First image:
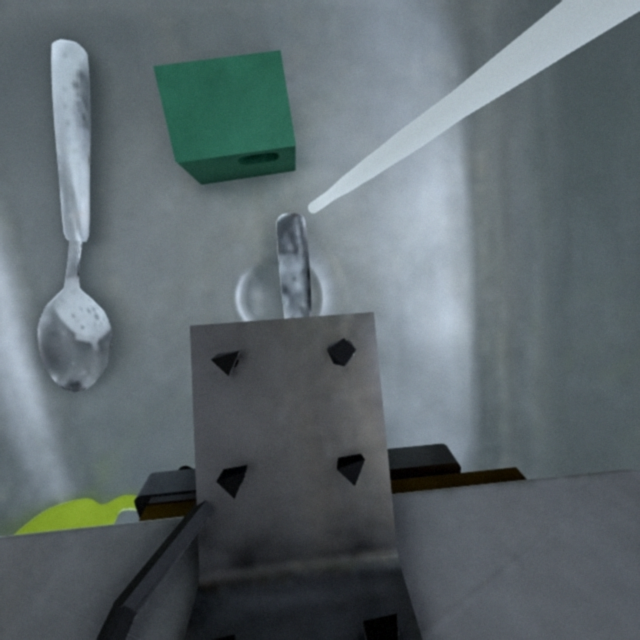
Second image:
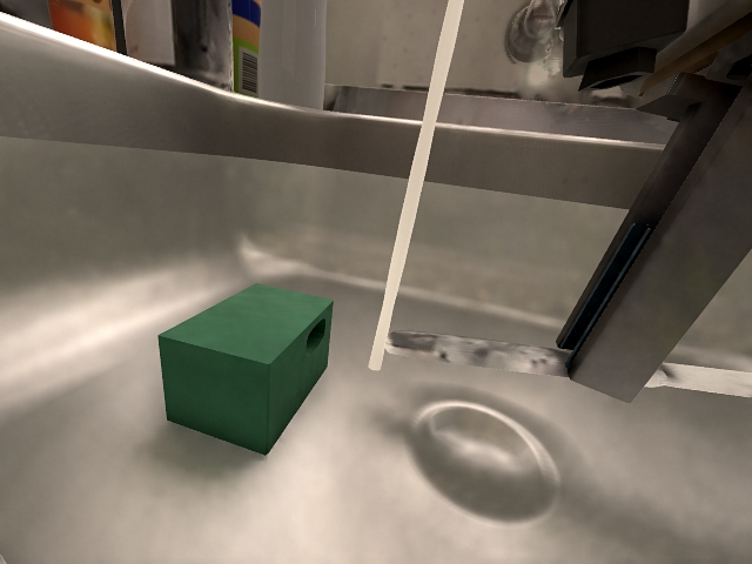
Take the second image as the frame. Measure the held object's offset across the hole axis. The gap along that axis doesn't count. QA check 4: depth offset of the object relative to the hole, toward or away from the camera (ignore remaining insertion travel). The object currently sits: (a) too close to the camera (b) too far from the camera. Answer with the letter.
b
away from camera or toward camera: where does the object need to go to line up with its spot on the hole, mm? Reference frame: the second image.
toward camera, 9.7 mm
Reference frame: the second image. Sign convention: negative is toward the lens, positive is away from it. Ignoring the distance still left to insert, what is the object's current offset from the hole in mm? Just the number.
9.7
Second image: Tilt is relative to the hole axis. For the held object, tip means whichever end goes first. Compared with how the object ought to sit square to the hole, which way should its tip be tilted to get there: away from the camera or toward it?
Toward it
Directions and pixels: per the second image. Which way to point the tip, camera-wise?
Toward the camera.
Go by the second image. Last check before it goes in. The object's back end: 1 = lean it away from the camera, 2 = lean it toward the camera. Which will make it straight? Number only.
1
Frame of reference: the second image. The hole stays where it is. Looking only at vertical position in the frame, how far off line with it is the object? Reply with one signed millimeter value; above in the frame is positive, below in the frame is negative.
+5.5 mm
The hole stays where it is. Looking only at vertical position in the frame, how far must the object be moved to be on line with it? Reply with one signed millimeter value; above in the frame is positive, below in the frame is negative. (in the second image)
-5.5 mm
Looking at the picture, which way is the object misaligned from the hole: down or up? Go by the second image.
Up
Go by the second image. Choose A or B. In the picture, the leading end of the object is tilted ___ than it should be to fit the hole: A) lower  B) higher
A
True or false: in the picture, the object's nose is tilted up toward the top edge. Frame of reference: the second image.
False
